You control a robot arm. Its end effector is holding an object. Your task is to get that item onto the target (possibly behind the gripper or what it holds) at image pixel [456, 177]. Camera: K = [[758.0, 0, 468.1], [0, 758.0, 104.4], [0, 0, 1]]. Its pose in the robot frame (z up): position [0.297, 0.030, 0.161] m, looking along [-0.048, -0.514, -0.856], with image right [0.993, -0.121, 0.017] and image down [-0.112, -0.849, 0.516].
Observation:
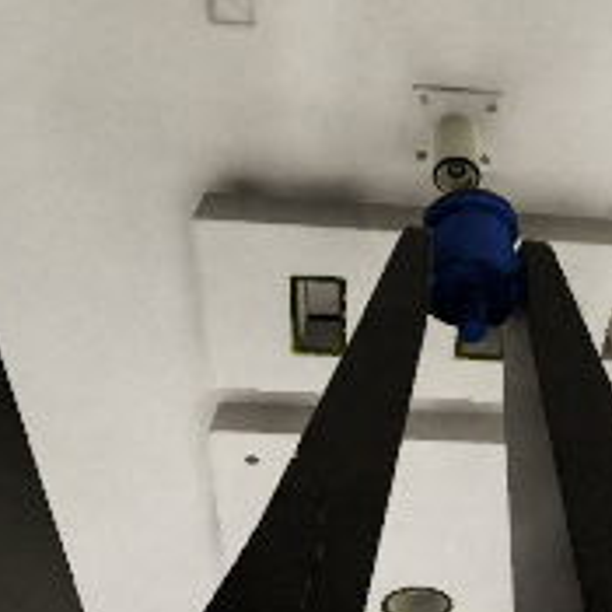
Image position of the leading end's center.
(469, 222)
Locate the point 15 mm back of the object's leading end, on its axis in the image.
(472, 293)
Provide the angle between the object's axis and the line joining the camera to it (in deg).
40
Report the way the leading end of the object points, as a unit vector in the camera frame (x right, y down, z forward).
[-0.02, -0.51, 0.86]
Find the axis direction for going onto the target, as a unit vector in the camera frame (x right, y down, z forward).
[-0.02, -0.52, 0.86]
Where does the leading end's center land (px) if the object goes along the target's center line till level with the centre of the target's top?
(467, 162)
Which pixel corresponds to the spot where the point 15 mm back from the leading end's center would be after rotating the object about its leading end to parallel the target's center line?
(471, 293)
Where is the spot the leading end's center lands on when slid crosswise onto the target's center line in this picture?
(456, 239)
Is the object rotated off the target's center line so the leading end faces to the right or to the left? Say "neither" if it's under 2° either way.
neither
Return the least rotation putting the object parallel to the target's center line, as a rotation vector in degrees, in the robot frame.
[0, 0, 0]
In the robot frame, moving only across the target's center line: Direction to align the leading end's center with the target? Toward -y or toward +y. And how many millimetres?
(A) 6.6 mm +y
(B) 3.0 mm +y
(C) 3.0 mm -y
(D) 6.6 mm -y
C
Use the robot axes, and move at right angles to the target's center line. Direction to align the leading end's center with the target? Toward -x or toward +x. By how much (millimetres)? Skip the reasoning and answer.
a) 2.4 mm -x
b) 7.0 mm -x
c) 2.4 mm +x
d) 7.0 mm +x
a
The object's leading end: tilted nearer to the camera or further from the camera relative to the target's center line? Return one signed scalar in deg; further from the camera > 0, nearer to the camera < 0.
0
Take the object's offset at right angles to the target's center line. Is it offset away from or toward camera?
Toward
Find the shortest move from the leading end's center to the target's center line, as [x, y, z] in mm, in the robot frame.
[-2.4, -3.0, 0.0]
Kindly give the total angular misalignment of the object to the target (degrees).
0
